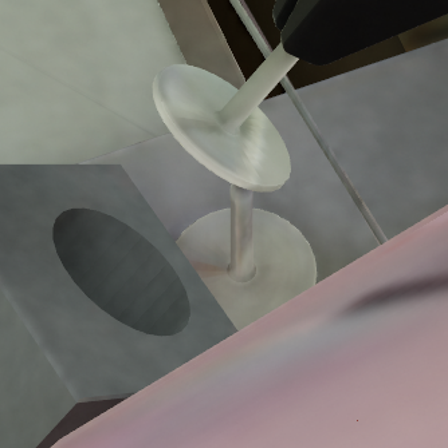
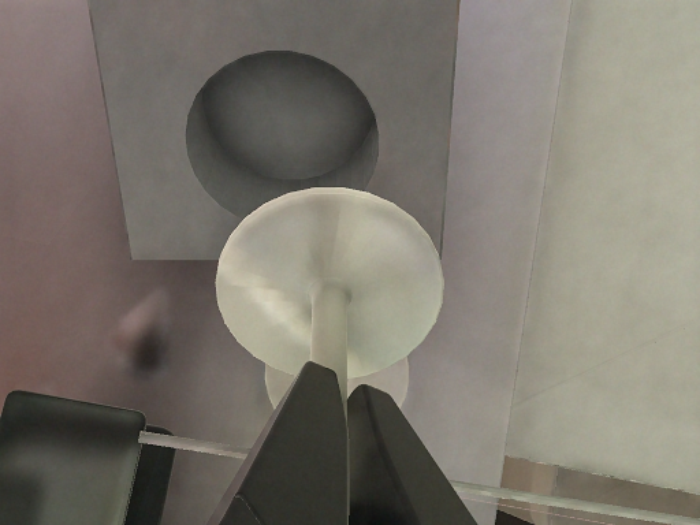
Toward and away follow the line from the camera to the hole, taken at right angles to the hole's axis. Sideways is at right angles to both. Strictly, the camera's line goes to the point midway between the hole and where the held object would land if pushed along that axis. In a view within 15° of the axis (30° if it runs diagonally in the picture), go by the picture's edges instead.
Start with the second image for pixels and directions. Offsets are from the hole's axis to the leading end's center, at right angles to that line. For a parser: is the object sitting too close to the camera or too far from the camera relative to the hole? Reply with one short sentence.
It is too far from the camera.
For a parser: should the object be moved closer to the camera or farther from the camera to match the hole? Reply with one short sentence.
It should be moved closer to the camera.
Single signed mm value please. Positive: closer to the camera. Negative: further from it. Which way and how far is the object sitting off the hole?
-7
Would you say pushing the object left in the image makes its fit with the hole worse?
No
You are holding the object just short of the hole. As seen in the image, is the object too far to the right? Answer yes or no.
Yes
